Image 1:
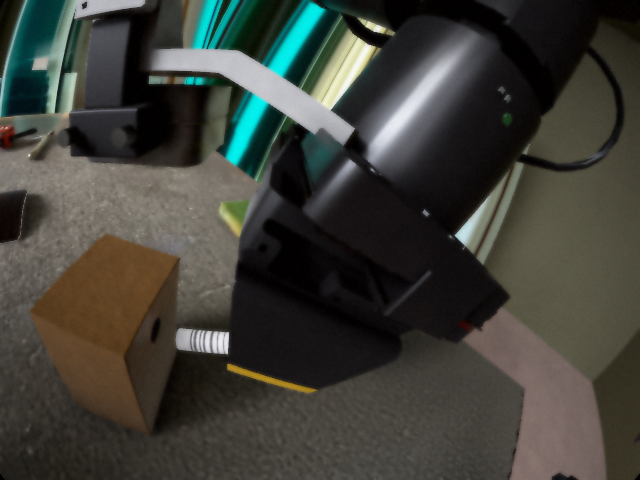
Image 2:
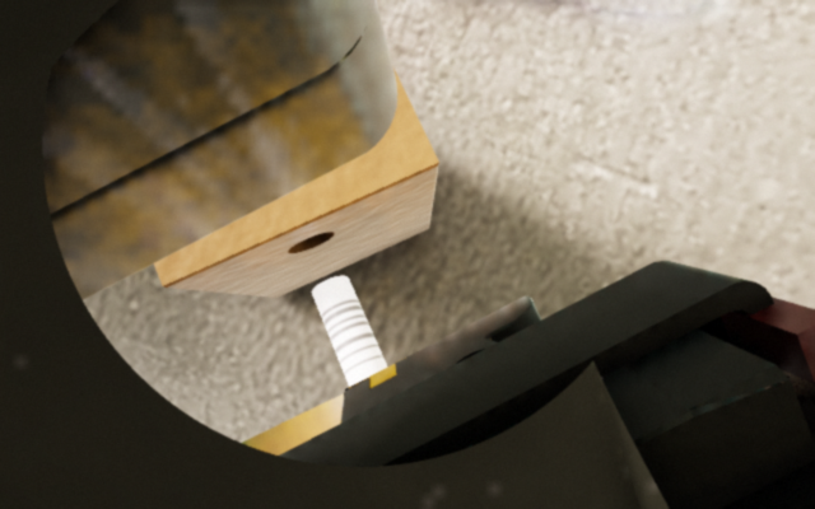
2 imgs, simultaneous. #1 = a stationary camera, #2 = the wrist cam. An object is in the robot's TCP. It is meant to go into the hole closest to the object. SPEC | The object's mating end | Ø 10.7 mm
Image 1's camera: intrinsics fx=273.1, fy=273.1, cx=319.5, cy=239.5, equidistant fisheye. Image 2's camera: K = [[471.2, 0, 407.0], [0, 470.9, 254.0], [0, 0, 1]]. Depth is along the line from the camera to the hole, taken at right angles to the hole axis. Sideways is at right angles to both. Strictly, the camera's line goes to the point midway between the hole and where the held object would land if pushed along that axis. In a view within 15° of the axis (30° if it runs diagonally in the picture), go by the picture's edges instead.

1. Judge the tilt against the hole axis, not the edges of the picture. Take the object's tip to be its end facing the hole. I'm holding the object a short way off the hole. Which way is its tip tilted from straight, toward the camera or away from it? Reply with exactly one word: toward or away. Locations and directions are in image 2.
away
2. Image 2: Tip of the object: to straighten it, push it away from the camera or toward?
Toward
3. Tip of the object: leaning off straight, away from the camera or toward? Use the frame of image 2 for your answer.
Away
